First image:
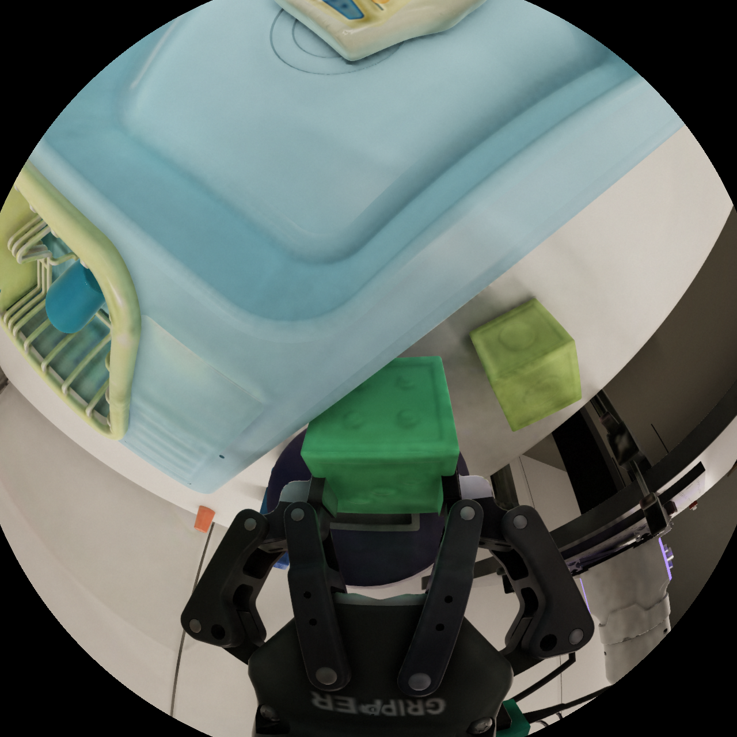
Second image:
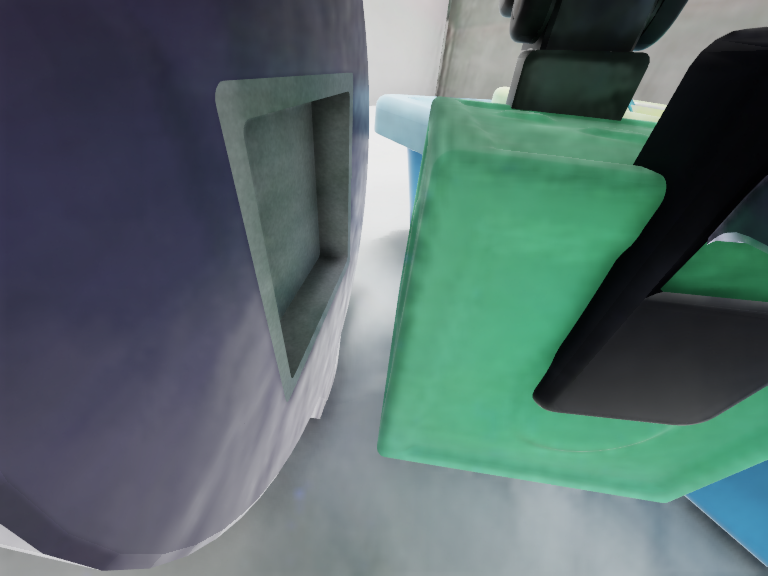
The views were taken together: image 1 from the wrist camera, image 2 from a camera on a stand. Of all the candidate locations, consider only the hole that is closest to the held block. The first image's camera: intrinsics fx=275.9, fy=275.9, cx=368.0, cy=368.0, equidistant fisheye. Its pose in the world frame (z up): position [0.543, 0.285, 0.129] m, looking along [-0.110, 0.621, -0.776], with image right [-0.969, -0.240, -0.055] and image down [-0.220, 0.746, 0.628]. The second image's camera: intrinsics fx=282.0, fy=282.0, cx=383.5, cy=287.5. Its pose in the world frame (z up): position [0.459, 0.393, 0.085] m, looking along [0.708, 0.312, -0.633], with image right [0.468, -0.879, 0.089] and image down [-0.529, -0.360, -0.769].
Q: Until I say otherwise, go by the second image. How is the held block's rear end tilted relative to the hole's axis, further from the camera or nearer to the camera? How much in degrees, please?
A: Further, 0.9 degrees

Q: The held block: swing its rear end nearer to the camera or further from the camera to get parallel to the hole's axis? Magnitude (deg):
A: Nearer, 0.9 degrees

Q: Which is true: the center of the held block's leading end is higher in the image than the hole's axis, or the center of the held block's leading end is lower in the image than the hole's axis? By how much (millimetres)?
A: Lower, 5.1 mm

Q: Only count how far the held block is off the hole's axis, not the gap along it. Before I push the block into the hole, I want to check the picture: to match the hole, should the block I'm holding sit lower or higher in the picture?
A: higher

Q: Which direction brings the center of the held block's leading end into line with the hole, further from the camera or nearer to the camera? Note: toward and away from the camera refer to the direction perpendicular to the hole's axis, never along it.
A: Further

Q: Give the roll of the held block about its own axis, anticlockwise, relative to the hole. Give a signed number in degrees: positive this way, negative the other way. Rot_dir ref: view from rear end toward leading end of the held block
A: -0.2
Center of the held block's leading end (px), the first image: (390, 468)
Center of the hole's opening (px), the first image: (365, 482)
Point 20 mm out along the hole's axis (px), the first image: (361, 465)
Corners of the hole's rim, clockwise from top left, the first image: (328, 445), (410, 444), (412, 524), (313, 520)
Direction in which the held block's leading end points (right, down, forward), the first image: [0.11, 0.78, 0.61]
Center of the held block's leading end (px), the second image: (405, 262)
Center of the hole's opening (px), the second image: (322, 227)
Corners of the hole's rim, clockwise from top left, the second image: (240, 120), (349, 91), (347, 259), (291, 381)
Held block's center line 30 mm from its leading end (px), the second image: (552, 285)
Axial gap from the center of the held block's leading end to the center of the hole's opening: 22.9 mm
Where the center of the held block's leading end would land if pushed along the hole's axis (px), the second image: (297, 245)
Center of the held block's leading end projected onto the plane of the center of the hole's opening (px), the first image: (391, 487)
